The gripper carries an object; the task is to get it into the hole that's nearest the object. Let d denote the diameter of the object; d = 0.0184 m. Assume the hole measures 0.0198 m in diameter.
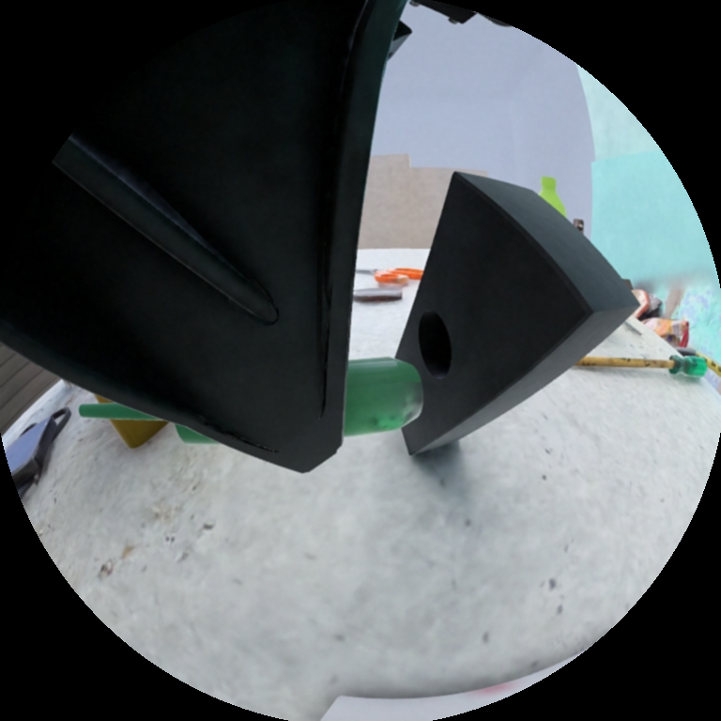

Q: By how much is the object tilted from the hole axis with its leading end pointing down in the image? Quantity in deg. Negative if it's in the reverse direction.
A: 6
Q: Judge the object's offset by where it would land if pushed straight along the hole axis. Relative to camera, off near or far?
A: Near
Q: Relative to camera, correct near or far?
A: Far
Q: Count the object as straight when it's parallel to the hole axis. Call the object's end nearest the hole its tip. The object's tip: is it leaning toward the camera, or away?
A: away
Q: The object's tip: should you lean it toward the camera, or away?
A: toward
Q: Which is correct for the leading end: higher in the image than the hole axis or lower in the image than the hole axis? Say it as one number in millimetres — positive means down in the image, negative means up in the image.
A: 11
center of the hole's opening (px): (433,344)
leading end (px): (417,390)
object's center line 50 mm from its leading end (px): (215,408)
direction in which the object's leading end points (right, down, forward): [0.97, -0.07, 0.24]
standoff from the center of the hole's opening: 10 mm
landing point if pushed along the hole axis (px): (449,382)
